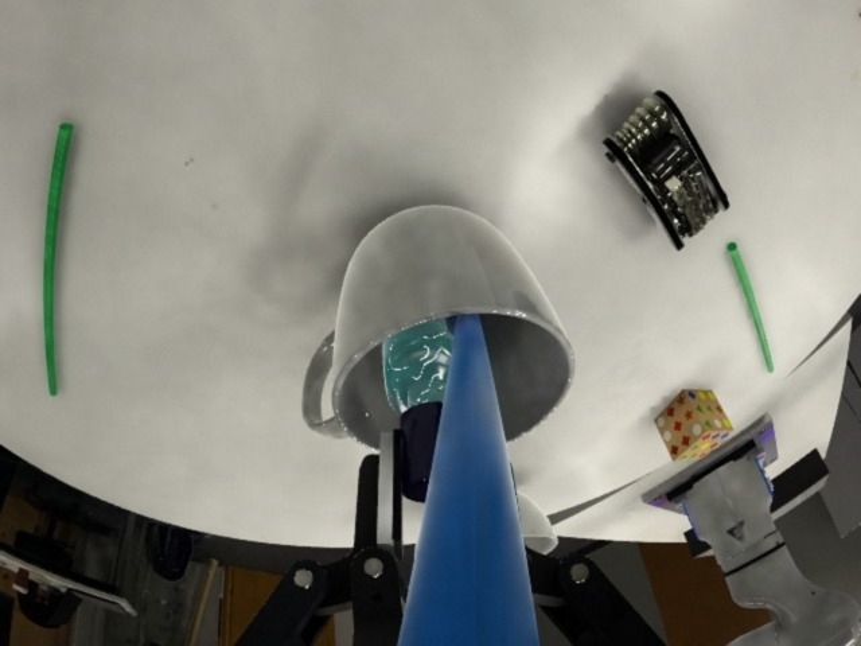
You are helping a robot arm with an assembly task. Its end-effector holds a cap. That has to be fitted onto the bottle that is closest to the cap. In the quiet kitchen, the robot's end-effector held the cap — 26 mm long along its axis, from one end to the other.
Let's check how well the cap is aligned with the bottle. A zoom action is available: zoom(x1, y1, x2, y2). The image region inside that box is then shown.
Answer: zoom(360, 330, 500, 470)
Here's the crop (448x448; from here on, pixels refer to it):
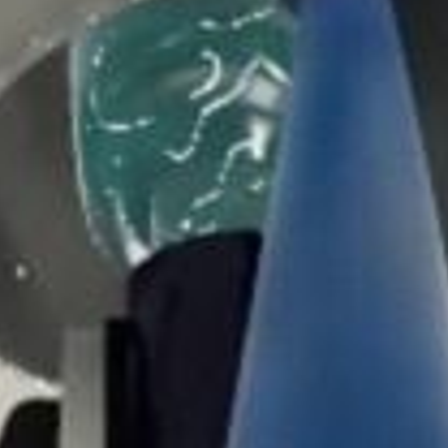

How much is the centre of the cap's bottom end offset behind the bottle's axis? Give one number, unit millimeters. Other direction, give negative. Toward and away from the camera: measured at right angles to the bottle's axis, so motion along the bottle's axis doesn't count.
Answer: -2
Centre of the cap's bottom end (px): [230, 284]
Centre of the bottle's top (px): [216, 202]
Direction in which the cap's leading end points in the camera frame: [-0.08, -0.73, 0.68]
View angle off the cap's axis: 60°
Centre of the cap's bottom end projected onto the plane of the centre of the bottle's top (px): [216, 191]
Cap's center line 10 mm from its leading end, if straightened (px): [242, 365]
